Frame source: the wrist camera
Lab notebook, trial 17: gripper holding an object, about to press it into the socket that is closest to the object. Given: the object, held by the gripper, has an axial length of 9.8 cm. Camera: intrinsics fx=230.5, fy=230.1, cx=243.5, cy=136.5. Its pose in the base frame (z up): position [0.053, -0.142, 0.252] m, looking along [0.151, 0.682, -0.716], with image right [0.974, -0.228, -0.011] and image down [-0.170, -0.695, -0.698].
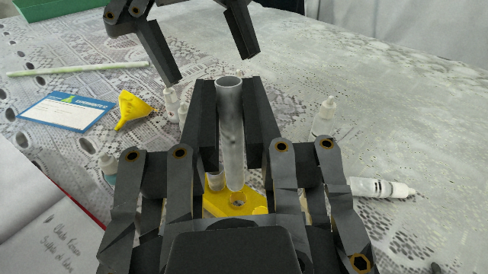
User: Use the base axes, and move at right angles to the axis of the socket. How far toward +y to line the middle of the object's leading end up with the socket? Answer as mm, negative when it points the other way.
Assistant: 4
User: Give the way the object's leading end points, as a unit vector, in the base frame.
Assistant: [-0.02, -0.13, -0.99]
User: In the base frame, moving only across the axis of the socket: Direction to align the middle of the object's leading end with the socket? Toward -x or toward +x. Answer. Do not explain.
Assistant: +x
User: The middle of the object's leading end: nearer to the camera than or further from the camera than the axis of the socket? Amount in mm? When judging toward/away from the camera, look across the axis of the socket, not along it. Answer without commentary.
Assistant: nearer, 4 mm
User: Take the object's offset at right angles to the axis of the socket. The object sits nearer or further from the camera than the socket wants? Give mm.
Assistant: Nearer, 4 mm.
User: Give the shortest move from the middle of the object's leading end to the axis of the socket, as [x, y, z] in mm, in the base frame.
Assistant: [2.5, 4.0, 0.0]
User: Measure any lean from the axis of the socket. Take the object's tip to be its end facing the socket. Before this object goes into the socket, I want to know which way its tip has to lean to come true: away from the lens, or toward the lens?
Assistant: Away from the lens
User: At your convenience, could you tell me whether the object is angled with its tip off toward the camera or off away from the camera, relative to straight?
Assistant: Toward
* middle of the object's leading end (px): (235, 186)
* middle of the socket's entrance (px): (238, 198)
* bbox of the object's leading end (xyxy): [227, 180, 243, 192]
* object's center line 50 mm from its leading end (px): (232, 142)
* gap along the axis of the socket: 28 mm
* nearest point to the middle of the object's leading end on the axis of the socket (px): (237, 182)
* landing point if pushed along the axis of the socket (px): (236, 202)
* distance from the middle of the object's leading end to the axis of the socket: 5 mm
